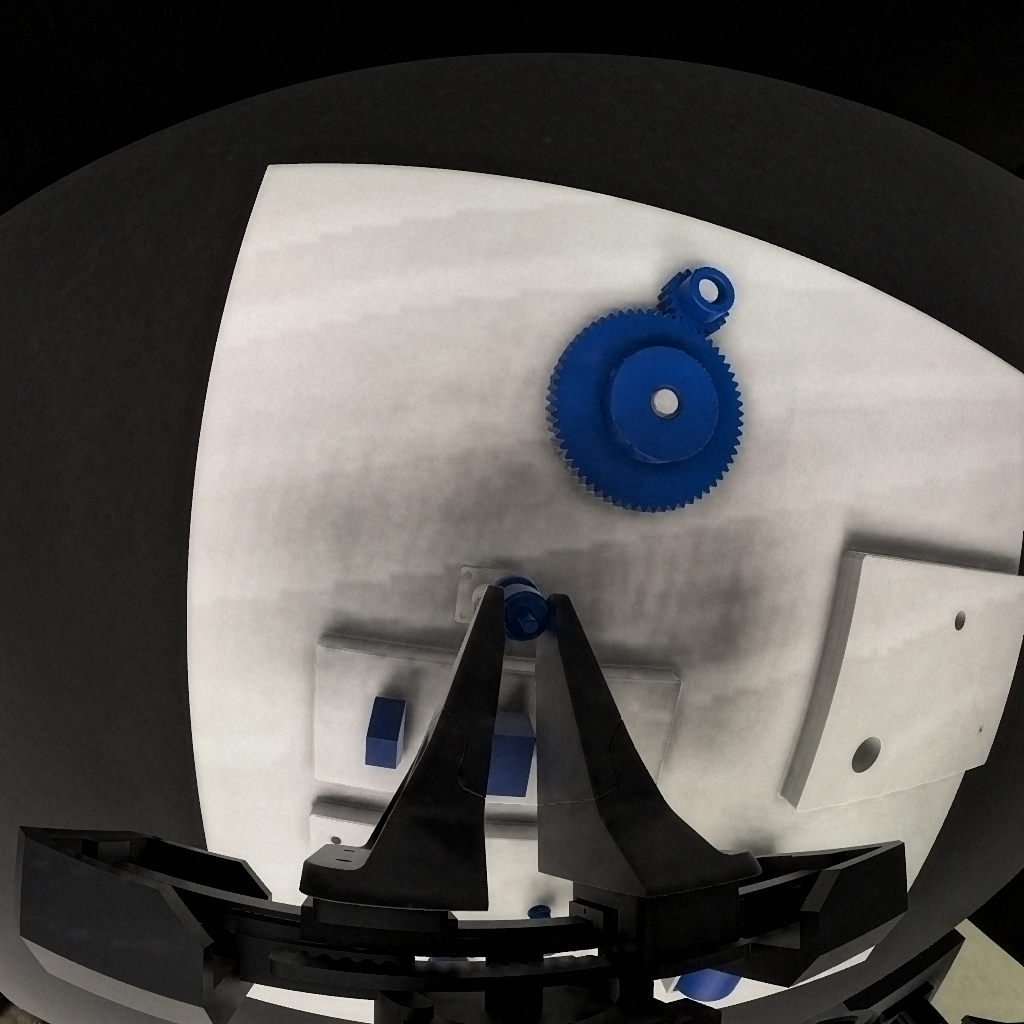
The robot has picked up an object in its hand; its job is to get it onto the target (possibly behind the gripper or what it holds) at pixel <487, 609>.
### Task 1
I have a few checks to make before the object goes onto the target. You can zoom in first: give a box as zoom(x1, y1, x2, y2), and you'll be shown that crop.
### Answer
zoom(450, 540, 590, 680)
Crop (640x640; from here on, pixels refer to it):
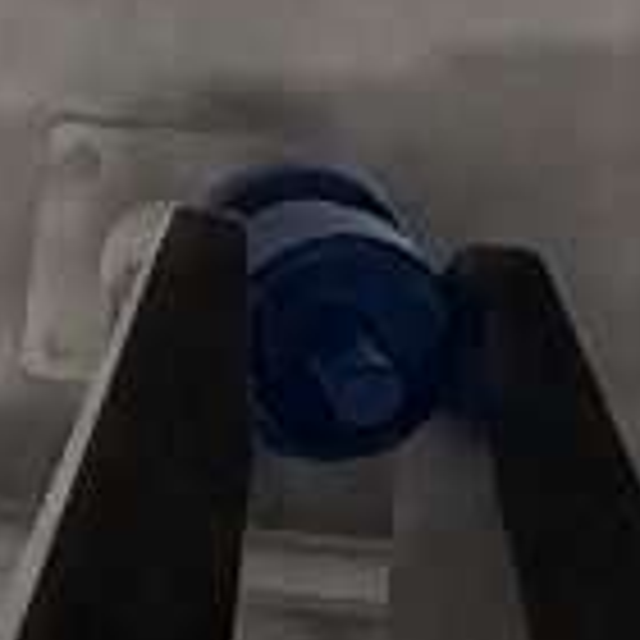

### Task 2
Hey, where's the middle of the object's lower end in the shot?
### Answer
(287, 272)

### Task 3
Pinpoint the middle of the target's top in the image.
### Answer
(173, 315)

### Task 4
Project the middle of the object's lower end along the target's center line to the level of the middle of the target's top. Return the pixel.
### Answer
(283, 259)

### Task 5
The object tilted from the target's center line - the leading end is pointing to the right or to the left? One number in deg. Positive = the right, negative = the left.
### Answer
-6

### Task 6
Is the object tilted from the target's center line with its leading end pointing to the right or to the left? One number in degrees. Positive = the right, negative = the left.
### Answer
-6

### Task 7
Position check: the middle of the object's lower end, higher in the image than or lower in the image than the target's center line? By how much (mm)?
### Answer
Higher, 3 mm
